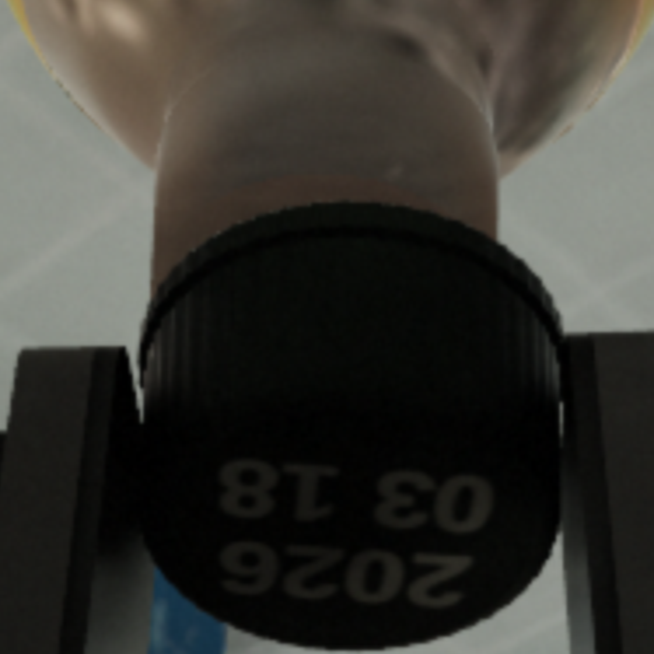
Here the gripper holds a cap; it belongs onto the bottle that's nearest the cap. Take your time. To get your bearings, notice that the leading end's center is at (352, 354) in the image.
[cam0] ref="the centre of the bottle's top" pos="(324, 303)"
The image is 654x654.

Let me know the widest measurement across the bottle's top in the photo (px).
349 px

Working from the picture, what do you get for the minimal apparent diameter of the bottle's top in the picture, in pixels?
245 px

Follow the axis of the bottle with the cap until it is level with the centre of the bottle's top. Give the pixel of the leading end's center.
(352, 330)

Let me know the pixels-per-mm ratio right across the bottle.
14.0

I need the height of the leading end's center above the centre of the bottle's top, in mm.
2.4 mm

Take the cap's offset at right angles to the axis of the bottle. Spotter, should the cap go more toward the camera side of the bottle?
Yes

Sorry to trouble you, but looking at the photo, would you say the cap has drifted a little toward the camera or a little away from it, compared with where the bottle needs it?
away

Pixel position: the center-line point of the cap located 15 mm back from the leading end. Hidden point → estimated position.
(350, 516)

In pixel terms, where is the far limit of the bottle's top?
(323, 420)
